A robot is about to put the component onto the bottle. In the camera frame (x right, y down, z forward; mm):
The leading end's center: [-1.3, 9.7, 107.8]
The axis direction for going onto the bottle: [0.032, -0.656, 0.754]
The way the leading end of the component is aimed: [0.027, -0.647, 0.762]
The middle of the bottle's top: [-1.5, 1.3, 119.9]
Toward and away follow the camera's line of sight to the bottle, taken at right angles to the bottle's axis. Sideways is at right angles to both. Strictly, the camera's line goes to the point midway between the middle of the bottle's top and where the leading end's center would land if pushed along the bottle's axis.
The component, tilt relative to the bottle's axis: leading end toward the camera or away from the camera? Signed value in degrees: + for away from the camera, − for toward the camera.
1
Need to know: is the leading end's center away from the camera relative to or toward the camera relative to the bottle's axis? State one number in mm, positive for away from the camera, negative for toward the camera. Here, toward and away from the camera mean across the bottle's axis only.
-2
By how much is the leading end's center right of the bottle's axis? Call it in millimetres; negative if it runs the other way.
1
